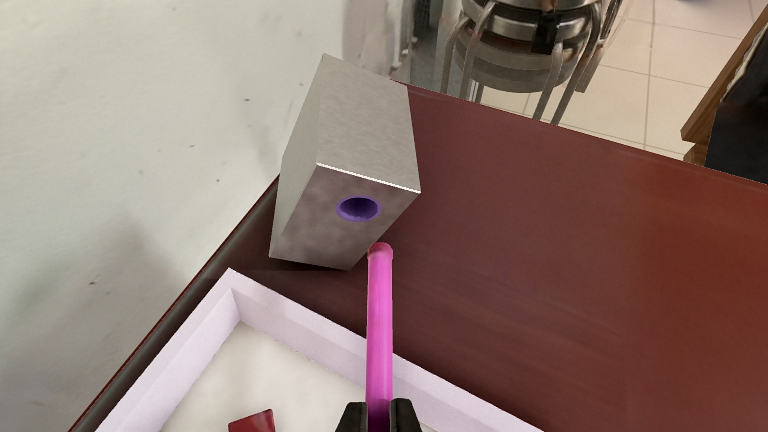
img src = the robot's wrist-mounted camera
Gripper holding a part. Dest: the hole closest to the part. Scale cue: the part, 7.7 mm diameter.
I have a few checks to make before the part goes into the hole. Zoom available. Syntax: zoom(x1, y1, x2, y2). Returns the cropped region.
zoom(280, 130, 480, 330)
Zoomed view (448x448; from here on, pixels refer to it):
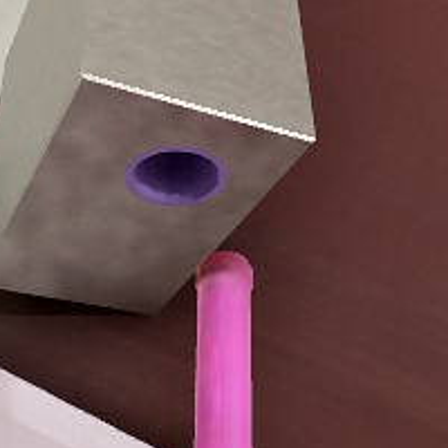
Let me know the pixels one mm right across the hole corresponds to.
6.5
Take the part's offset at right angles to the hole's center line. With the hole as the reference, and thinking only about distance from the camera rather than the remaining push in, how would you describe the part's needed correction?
Further from the camera
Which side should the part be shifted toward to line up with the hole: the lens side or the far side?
the far side
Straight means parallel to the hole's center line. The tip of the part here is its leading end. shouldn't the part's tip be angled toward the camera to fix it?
no
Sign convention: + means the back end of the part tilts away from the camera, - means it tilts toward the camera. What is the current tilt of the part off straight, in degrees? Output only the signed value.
+5
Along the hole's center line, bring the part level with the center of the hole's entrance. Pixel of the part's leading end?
[219, 166]
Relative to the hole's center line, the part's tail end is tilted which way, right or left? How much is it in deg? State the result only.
Left, 3°
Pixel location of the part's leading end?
[224, 260]
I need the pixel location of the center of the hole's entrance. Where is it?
[176, 177]
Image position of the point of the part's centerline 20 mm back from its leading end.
[223, 401]
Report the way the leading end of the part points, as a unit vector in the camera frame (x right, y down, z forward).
[0.00, -0.87, 0.49]
